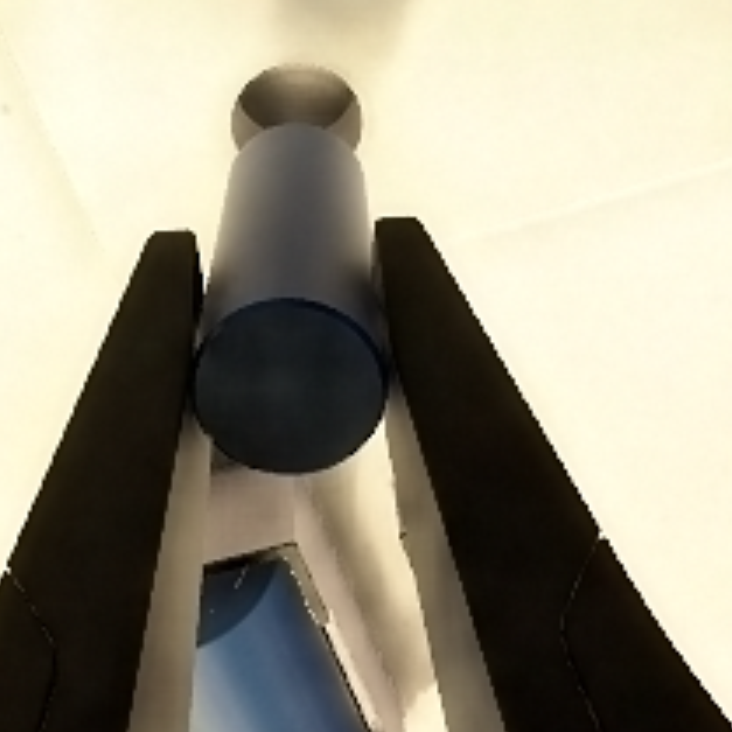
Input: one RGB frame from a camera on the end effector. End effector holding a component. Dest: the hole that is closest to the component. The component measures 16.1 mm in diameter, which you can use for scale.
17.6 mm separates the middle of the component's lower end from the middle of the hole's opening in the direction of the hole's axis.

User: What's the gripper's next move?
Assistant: Swing the component's back end 8.8 degrees to the far side, pivoting on its leading end. Then guide it straight in.

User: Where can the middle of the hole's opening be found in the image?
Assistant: [297, 124]

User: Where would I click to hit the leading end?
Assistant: [296, 188]

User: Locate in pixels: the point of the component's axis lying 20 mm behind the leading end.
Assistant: [293, 253]

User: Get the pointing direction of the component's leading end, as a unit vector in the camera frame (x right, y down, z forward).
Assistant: [0.03, -0.34, 0.94]

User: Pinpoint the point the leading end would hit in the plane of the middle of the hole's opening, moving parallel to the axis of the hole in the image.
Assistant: [294, 123]

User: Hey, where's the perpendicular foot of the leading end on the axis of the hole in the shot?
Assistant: [299, 189]

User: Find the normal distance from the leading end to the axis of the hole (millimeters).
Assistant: 0.4
